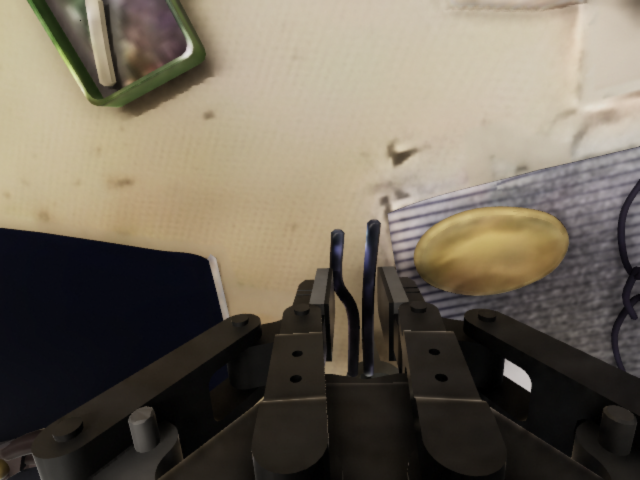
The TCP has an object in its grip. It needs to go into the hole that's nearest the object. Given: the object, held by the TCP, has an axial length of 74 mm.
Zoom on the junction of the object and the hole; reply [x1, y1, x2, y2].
[280, 300, 420, 440]
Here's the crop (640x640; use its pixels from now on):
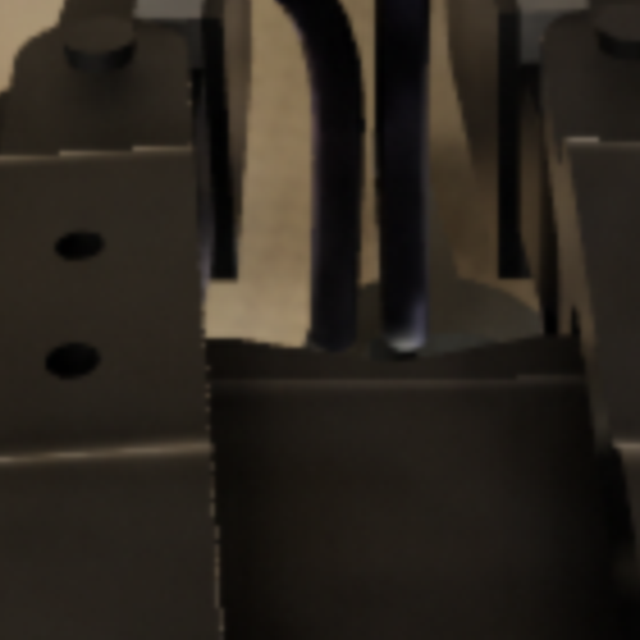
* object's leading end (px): (369, 348)
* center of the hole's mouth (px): (433, 354)
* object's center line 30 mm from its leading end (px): (374, 81)
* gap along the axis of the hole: 2 mm
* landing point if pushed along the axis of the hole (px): (369, 361)
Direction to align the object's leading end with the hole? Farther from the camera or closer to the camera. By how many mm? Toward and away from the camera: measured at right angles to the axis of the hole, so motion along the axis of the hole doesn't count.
farther, 2 mm
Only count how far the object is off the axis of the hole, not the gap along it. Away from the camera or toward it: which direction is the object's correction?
Away from the camera.
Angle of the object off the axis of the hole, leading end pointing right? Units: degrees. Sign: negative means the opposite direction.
-1.7
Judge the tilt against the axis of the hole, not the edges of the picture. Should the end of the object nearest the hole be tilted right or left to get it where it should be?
right
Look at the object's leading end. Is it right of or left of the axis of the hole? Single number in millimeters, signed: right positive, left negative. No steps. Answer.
-6
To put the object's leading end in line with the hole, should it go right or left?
right
